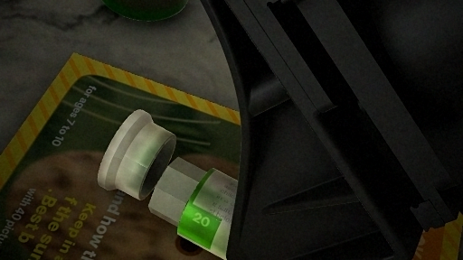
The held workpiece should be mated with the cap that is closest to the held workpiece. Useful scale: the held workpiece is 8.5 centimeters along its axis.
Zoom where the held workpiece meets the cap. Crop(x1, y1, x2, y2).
crop(70, 90, 240, 260)
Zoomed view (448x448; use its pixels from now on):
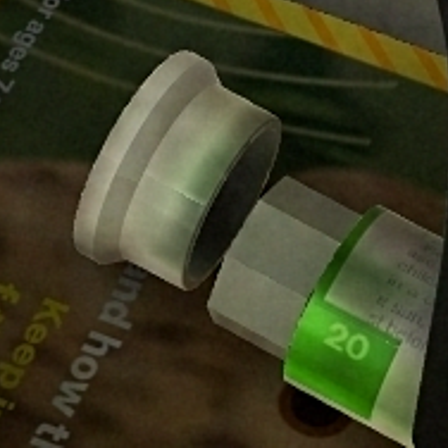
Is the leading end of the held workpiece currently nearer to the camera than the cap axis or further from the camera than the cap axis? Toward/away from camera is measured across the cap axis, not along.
nearer
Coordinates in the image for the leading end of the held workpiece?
(249, 248)
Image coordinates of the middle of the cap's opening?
(233, 204)
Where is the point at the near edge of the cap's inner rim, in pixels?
(216, 194)
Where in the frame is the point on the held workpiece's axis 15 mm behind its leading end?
(339, 296)
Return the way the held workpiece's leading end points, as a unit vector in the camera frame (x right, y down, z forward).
[-0.88, -0.45, 0.18]
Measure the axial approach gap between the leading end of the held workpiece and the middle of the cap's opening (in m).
0.0060
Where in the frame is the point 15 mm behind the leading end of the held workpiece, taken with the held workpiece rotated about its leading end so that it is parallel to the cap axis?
(339, 297)
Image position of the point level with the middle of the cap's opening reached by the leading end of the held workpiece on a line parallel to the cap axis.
(213, 229)
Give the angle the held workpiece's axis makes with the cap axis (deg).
1.0
